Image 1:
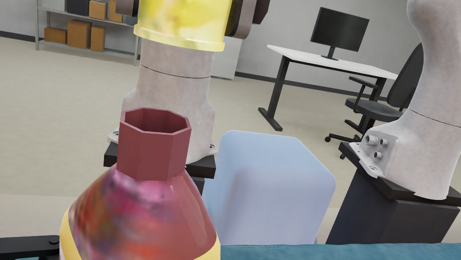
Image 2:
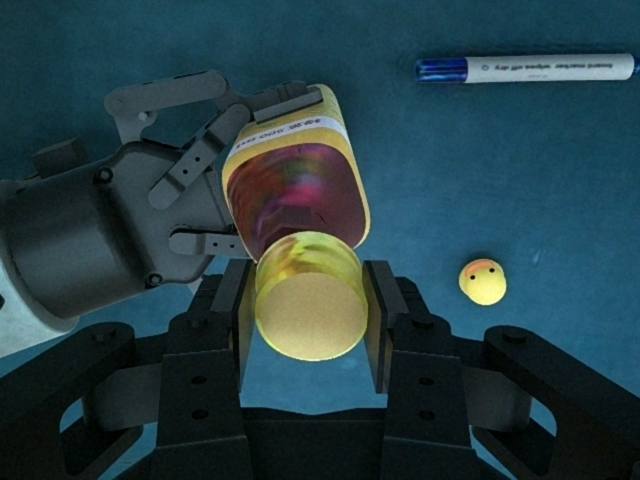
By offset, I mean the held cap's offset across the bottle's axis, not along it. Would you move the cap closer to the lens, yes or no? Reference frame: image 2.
No

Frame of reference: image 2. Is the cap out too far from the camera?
No

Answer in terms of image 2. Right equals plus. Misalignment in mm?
5.8 mm

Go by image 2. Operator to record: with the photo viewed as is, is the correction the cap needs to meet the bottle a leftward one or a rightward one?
Leftward
